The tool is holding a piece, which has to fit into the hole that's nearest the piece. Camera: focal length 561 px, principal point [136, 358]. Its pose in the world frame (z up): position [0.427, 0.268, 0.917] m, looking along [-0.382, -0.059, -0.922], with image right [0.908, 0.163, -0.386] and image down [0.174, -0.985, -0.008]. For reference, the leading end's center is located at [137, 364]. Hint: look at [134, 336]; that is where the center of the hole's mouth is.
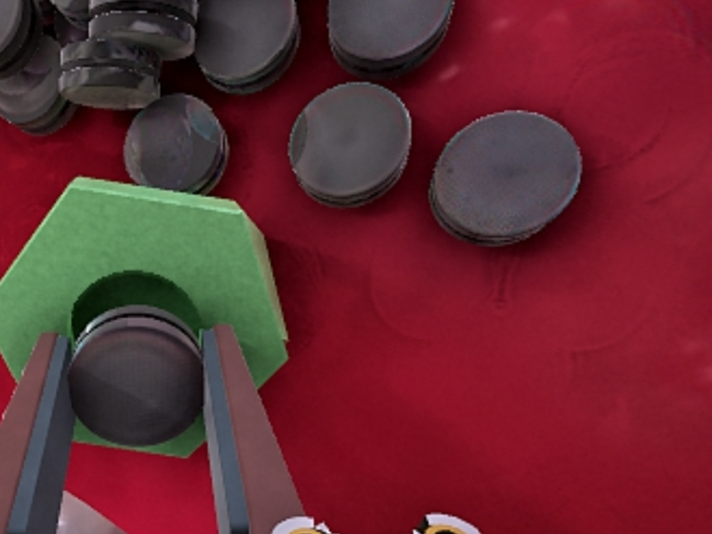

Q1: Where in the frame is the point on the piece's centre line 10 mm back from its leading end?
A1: [136, 384]
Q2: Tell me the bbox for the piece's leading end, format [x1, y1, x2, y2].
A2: [72, 304, 202, 419]
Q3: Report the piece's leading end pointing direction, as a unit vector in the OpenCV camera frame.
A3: [0.03, -0.45, 0.89]
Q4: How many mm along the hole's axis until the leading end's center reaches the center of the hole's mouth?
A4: 6.8 mm
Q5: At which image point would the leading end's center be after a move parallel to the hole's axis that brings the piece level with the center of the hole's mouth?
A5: [138, 353]
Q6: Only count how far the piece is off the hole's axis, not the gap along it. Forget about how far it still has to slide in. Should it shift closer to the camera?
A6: Yes
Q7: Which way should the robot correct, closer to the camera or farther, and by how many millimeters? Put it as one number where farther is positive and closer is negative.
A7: -4.9 mm
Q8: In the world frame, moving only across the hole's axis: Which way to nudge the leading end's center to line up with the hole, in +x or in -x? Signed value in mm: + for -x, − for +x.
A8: 1.1
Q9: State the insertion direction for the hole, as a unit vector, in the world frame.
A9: [-0.38, 0.37, -0.85]
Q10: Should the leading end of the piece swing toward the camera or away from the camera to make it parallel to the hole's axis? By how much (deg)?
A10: 1.8° away
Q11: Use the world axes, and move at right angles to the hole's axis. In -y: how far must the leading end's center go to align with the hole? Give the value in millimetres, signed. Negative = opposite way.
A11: -4.4
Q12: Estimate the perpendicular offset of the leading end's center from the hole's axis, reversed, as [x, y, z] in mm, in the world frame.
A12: [-1.1, 4.4, 2.4]
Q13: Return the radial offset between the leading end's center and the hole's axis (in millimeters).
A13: 5.2
